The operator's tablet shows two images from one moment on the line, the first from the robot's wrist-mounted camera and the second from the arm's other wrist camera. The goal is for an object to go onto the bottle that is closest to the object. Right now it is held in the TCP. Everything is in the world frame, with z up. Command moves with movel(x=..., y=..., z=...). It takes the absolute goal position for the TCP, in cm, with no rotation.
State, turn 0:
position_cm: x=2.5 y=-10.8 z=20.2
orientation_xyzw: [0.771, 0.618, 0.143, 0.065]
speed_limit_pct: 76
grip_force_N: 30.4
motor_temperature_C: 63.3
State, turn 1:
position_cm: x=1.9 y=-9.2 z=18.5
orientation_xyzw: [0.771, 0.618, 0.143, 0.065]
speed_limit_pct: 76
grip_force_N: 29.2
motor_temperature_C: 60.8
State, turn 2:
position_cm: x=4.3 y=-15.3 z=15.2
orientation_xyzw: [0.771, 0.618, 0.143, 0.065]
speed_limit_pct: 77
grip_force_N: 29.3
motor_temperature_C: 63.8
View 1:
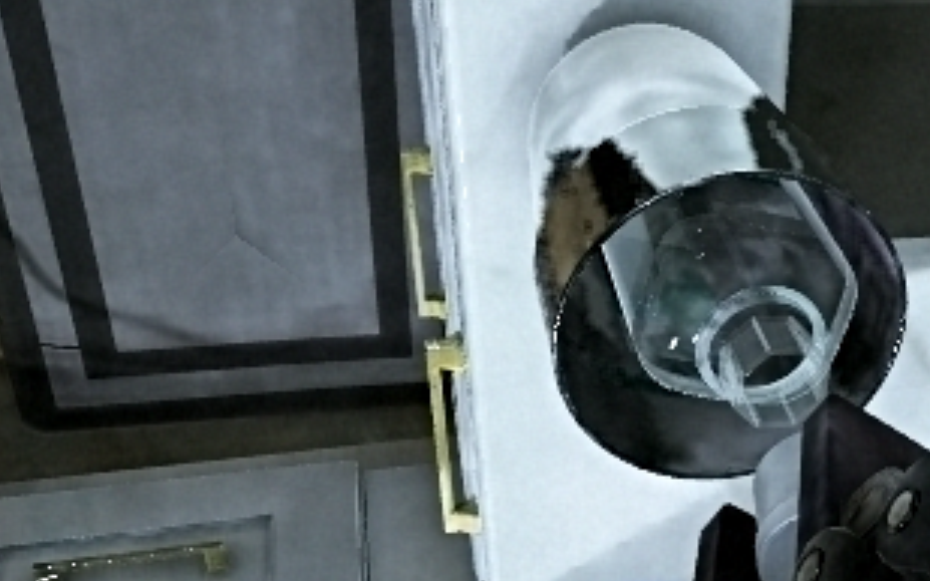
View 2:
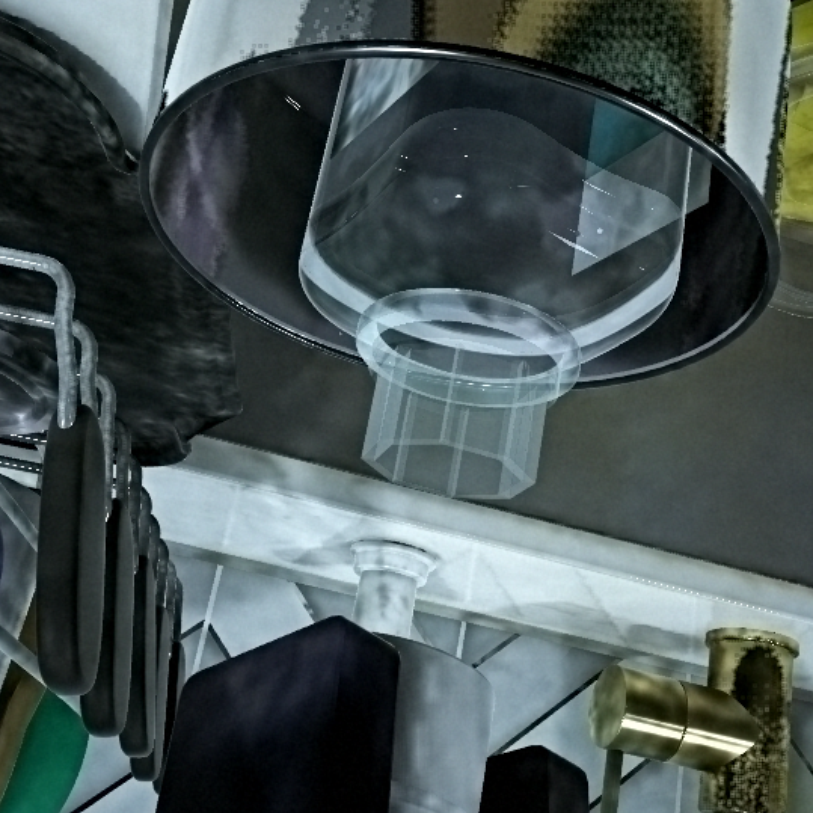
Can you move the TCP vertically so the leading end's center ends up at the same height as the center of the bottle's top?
movel(x=4.3, y=-15.3, z=13.0)
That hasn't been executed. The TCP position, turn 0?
x=2.5 y=-10.8 z=20.2
